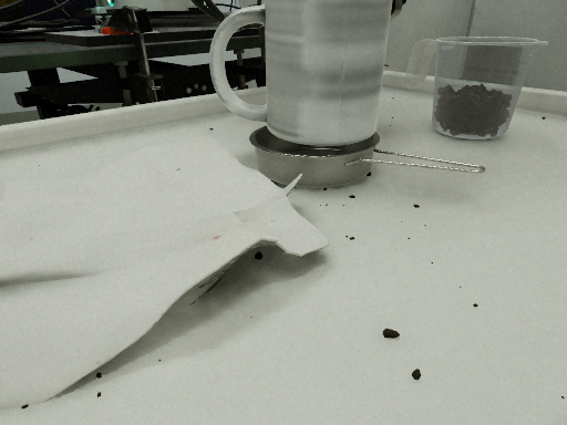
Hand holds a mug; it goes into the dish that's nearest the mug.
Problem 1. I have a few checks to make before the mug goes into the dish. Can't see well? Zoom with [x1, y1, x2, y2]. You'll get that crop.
[190, 0, 410, 220]
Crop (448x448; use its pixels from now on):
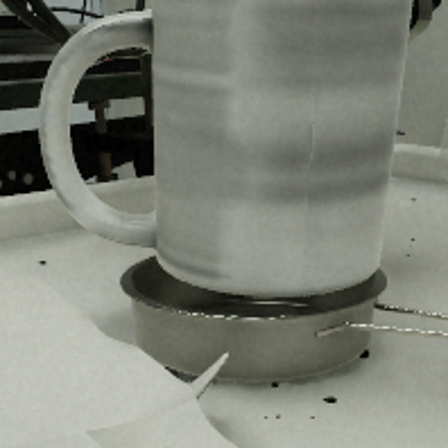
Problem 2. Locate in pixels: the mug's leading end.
(266, 258)
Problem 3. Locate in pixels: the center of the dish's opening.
(252, 274)
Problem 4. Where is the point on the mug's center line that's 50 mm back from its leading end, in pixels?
(274, 116)
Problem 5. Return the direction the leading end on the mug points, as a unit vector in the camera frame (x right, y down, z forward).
[0.00, 0.86, 0.51]
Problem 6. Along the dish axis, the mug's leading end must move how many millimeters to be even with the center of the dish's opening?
6 mm
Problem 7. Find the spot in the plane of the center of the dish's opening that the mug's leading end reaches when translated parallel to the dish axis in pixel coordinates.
(266, 273)
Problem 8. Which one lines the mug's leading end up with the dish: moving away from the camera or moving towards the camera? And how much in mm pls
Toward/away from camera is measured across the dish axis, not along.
Hard to tell from this view: probably between 8 mm towards and 5 mm away. I'd look again from closer, or from another side.
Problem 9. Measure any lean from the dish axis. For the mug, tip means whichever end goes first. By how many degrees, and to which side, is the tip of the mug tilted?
2° to the left
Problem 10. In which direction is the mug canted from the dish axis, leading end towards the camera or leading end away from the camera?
away
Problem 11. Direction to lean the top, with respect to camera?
Away from the camera.
